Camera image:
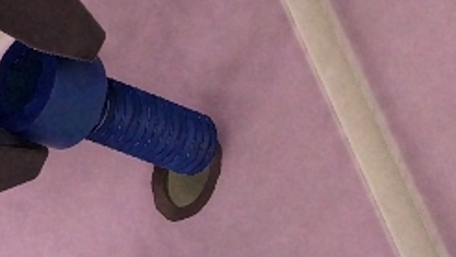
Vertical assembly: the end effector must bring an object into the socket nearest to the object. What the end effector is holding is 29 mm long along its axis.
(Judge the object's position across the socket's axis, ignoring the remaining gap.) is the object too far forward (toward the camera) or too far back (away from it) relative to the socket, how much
too far forward, 1.2 mm

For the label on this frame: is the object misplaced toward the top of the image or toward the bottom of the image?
Top
